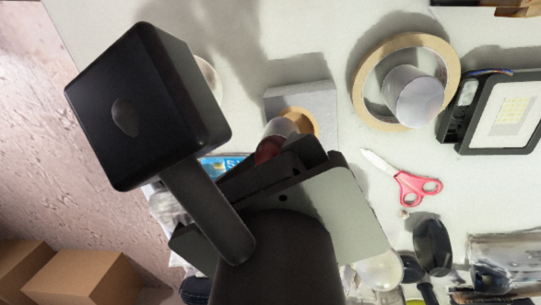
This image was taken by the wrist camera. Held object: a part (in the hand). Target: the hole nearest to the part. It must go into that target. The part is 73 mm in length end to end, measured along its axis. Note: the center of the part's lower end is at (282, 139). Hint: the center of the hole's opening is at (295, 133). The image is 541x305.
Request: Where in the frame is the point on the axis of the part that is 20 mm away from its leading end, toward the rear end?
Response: (281, 145)

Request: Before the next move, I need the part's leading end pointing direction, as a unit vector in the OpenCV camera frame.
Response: [0.12, -0.36, 0.93]

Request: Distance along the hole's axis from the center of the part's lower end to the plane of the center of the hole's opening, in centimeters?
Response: 1.5 cm

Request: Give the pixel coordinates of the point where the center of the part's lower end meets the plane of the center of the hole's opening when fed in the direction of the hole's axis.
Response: (283, 132)

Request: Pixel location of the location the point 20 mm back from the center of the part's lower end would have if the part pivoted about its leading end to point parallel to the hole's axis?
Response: (280, 148)

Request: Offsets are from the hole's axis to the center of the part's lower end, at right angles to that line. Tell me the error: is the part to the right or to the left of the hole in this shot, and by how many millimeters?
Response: To the left, 14 millimeters

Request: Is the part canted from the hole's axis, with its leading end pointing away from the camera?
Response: yes
